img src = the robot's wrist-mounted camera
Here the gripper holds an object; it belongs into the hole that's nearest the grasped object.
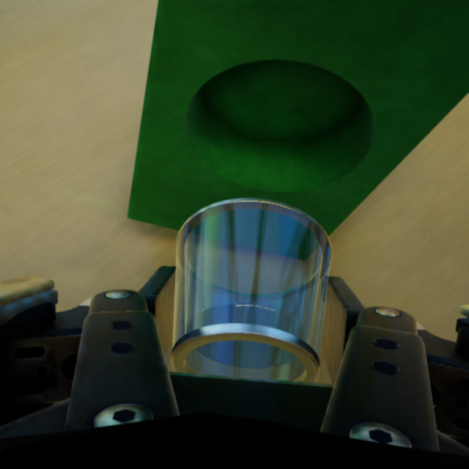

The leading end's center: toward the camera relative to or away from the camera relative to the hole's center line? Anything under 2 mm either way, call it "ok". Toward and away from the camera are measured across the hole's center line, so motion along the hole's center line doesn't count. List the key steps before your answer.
Leading end at (253, 253), hole at (277, 137)
Gap along the axis ≈ 23.3 mm
Pushed straight in, it lands at (259, 194)
Its miss has a component of 58.0 px away from the camera
Scale that way ≈ 1.99 px/mm
Offset = 58.0 / 1.99 = 29.1 mm
=> Away

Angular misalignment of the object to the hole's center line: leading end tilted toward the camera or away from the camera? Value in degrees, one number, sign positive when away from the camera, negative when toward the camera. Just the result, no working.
+12

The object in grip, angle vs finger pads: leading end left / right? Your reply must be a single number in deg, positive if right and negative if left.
+1

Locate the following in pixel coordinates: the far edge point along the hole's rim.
(270, 191)

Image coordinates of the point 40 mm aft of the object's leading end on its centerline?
(244, 370)

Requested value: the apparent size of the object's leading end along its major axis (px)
156 px

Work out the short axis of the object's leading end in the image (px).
100 px

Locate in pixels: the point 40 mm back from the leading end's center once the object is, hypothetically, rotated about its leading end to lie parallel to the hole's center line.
(239, 380)
